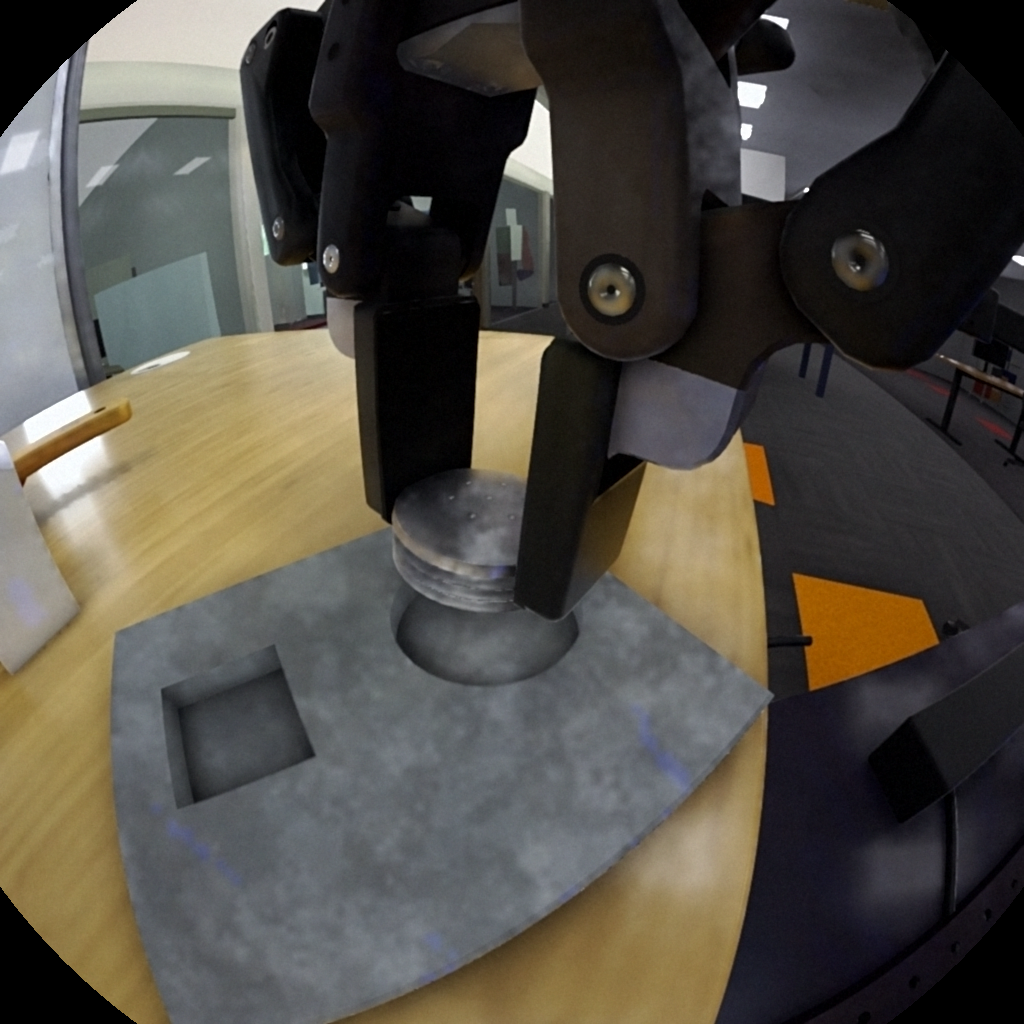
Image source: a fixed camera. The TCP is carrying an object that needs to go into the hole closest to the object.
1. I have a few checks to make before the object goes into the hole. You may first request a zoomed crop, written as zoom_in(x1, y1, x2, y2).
zoom_in(330, 420, 670, 760)
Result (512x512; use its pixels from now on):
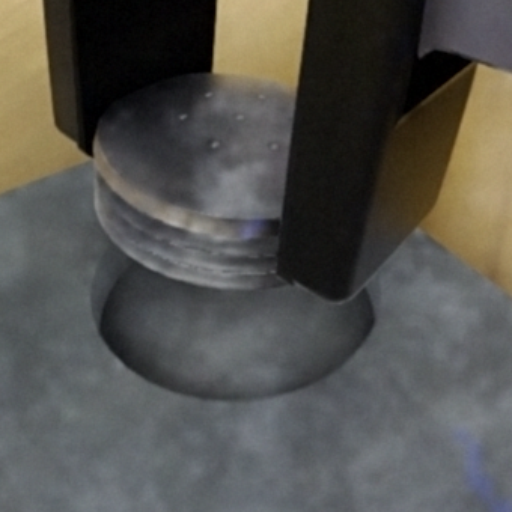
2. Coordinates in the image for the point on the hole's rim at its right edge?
(378, 272)
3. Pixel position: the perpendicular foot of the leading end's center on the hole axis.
(231, 207)
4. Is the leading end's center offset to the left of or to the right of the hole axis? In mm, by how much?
0 mm
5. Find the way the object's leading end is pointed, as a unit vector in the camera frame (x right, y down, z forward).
[-0.14, 0.85, 0.51]
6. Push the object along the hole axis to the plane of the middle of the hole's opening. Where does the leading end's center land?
(231, 270)
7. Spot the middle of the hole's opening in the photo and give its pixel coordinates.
(235, 280)
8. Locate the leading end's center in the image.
(228, 197)
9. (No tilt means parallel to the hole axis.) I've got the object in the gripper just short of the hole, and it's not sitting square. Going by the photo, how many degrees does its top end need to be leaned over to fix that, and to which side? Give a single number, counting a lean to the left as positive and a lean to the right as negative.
8.1°
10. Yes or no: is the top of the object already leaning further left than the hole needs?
no
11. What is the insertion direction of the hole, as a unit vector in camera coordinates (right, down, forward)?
[-0.01, 0.84, 0.55]
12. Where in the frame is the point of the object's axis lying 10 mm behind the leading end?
(238, 122)
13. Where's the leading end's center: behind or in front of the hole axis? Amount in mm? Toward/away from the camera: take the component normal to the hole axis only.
behind, 2 mm
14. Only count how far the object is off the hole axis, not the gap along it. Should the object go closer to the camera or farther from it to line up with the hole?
Closer
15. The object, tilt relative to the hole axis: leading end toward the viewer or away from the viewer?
toward
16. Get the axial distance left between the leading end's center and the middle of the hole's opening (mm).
12 mm
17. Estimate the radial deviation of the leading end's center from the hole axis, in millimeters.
2 mm
